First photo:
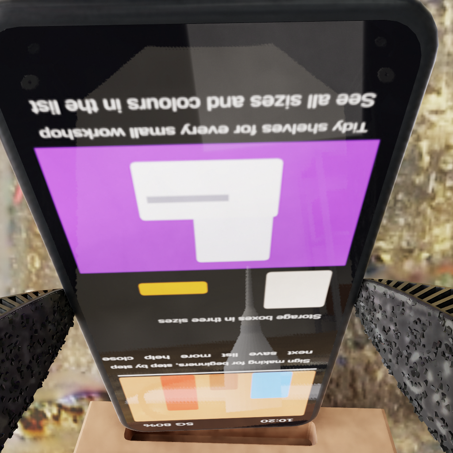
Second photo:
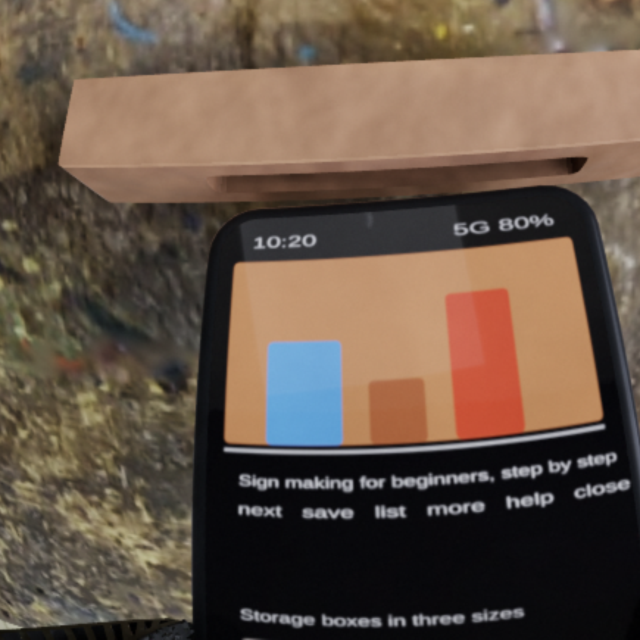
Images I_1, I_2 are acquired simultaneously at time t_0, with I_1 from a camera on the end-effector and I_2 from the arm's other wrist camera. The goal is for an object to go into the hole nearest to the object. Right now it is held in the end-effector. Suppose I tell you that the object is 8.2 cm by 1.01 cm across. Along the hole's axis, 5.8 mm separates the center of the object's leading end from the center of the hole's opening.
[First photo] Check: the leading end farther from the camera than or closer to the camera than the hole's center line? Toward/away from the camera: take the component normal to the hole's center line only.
farther
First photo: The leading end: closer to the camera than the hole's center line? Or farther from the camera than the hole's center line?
farther
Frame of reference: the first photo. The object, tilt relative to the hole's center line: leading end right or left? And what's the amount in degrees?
right, 0.5 deg
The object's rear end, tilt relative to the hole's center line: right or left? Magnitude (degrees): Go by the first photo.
left, 0.5 deg
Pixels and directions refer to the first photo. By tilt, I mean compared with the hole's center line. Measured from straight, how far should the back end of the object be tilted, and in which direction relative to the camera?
10.7°, away from the camera
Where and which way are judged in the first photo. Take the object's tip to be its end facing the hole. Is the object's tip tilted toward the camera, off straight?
No.
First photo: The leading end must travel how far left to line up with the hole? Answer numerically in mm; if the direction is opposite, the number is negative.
0
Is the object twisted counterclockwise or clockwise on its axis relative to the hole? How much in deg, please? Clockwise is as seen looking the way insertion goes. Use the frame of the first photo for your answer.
counterclockwise, 3.7 deg
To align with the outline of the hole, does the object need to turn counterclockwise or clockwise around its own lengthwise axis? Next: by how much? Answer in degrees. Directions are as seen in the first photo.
clockwise, 3.7 deg
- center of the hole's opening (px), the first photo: (220, 430)
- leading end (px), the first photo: (219, 419)
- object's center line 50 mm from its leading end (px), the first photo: (217, 361)
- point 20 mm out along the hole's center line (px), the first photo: (219, 402)
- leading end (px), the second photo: (399, 206)
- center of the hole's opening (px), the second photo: (396, 178)
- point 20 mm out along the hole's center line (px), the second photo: (401, 269)
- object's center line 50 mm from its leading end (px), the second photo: (412, 442)
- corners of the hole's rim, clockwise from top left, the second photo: (201, 176), (590, 155), (577, 173), (216, 193)
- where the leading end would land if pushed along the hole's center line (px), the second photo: (398, 180)
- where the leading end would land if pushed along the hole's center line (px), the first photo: (219, 427)
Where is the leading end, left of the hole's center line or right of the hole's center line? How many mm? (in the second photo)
0 mm
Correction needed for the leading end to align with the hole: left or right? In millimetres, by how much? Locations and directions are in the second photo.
0 mm
